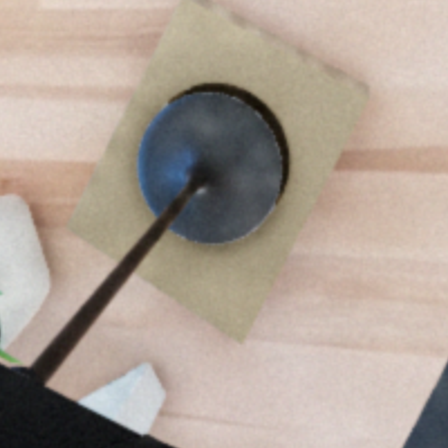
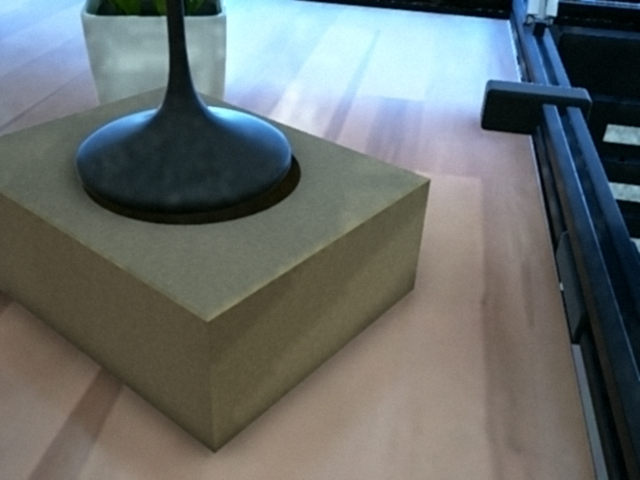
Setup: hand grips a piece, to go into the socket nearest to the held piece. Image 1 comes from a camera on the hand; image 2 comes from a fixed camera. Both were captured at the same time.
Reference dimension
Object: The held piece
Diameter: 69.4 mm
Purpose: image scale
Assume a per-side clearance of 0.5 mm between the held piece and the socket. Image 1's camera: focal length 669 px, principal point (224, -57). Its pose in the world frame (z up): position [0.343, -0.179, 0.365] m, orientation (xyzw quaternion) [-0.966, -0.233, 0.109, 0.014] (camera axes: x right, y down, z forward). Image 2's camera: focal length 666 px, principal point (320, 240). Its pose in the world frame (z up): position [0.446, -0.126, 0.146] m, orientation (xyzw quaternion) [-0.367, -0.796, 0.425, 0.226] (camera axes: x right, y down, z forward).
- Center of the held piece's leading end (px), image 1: (209, 165)
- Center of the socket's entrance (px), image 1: (216, 157)
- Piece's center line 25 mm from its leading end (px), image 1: (197, 180)
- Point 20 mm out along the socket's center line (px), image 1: (206, 168)
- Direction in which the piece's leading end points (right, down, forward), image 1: [0.18, 0.07, 0.98]
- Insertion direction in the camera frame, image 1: [0.20, 0.08, 0.98]
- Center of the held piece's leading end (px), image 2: (186, 161)
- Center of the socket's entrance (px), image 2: (194, 169)
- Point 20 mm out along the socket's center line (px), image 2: (190, 112)
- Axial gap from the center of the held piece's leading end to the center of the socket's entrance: 1.0 mm
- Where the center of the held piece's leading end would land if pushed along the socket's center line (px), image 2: (186, 164)
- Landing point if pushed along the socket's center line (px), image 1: (209, 165)

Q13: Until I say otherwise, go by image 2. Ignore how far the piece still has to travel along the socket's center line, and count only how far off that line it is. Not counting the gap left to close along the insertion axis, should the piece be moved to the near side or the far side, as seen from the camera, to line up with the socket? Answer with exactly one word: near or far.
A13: near

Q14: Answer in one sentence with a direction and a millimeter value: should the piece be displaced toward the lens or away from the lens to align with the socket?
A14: It should be displaced 4.3 mm toward the lens.

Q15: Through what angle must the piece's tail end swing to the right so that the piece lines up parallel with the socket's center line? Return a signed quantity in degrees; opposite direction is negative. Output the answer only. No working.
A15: 1

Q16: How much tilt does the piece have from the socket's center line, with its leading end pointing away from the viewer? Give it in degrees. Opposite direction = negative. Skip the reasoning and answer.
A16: 1

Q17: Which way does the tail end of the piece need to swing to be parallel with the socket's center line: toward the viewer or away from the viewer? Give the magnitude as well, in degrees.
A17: 1 degree away

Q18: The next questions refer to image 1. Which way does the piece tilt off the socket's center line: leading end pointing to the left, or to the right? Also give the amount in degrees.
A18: 1 degree left
